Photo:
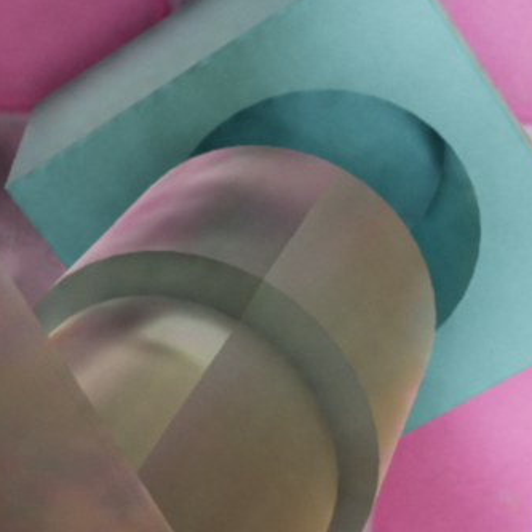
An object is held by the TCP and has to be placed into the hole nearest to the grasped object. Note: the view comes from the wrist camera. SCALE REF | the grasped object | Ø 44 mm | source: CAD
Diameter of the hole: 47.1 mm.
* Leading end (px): x=269, y=300
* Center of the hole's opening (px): x=320, y=238
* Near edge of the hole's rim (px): x=303, y=89
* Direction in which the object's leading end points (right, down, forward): [0.38, -0.30, 0.88]
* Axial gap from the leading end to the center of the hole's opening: 24.7 mm
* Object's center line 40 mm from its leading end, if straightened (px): x=282, y=466
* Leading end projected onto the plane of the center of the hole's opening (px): x=263, y=226
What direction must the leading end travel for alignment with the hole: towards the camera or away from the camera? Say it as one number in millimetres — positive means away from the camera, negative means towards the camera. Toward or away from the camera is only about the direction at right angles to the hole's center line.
2.8
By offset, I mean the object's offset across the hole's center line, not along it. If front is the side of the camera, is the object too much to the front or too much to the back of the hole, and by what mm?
Too much to the front, 2.8 mm.
